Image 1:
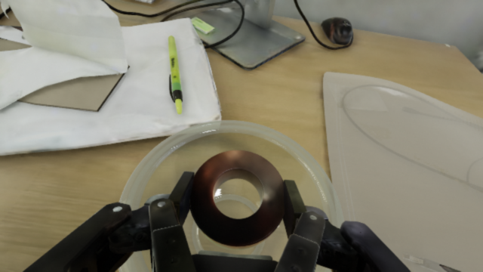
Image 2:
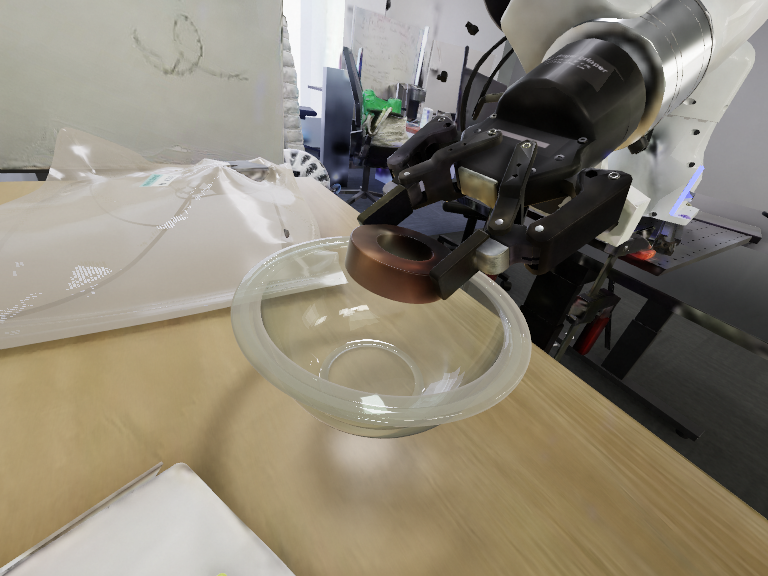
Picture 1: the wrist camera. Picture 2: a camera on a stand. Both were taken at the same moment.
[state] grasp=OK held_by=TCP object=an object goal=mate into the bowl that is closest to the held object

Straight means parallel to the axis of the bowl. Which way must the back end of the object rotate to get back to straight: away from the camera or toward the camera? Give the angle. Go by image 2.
Toward the camera, 3°

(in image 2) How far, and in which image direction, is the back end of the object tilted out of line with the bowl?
6° to the right

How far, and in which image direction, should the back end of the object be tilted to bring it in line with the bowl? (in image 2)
6° to the left

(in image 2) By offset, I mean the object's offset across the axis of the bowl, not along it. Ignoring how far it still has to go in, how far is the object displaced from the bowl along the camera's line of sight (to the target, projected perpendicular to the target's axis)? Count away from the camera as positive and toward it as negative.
+5.0 mm

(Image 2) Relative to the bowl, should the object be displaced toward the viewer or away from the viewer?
Toward the viewer
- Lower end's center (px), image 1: (237,200)
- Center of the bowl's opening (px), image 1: (235,199)
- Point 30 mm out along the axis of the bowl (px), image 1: (238,182)
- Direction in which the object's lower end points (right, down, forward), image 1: [-0.06, 0.55, 0.83]
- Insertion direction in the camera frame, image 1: [-0.10, 0.63, 0.77]
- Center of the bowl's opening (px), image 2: (386,294)
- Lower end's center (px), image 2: (396,273)
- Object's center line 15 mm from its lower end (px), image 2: (403,252)
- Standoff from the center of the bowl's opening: 13.3 mm
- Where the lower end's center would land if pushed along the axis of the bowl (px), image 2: (393,291)
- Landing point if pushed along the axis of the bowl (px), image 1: (235,207)

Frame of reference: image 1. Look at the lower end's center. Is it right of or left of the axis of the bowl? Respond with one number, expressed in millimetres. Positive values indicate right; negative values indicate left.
1.6

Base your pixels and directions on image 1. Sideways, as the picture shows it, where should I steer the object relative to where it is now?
Further left
